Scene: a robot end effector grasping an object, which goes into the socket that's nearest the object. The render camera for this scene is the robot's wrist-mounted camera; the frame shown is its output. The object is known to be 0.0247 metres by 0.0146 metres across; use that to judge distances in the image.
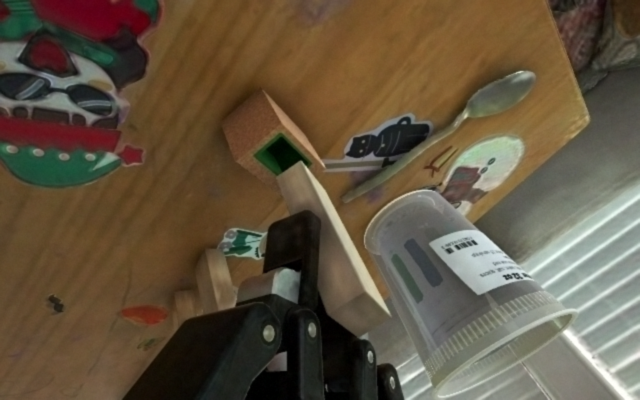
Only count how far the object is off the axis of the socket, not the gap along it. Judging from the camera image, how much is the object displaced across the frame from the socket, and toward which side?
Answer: 1.9 mm toward the right

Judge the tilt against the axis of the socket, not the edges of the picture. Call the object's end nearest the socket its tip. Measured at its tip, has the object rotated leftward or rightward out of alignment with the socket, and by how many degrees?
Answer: Rightward, 2.5°

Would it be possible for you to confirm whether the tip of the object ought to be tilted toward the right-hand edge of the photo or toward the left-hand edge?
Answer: It ought to be tilted toward the left-hand edge.

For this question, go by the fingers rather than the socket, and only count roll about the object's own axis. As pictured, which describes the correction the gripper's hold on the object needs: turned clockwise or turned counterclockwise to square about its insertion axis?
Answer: It needs to be turned counterclockwise.

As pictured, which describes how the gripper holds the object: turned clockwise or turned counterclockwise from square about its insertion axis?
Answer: It's held turned clockwise from square.

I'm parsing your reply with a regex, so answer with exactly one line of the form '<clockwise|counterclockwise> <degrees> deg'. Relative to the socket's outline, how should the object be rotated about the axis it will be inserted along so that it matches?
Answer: counterclockwise 5.1 deg

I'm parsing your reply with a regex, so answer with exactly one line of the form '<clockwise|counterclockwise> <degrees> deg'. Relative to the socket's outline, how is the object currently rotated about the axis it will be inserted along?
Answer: clockwise 5.1 deg

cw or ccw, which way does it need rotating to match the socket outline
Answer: ccw

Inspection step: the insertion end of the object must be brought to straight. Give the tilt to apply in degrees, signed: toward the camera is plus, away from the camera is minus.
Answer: 6.3°

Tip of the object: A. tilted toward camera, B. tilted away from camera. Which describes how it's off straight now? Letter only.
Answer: B

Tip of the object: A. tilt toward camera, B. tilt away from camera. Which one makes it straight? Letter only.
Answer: A
